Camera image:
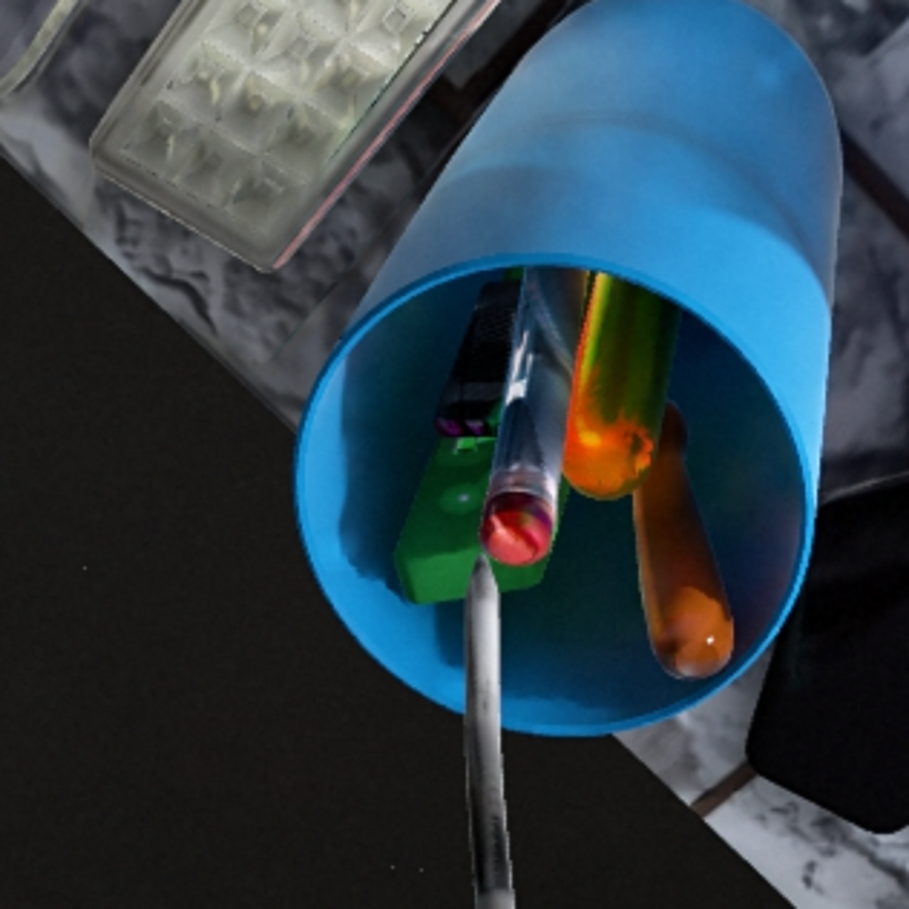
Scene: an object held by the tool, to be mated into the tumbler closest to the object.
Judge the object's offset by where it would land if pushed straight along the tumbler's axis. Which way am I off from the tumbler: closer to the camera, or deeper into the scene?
Deeper into the scene.
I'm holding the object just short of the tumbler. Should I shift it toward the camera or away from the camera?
I should shift it toward the camera.
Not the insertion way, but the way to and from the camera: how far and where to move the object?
4 mm closer to the camera
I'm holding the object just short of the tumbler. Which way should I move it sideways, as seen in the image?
Right.
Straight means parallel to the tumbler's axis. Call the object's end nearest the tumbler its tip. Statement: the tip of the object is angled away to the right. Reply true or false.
false
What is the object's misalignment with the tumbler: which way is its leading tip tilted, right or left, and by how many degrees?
Left, 14 degrees
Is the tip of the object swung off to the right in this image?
No.
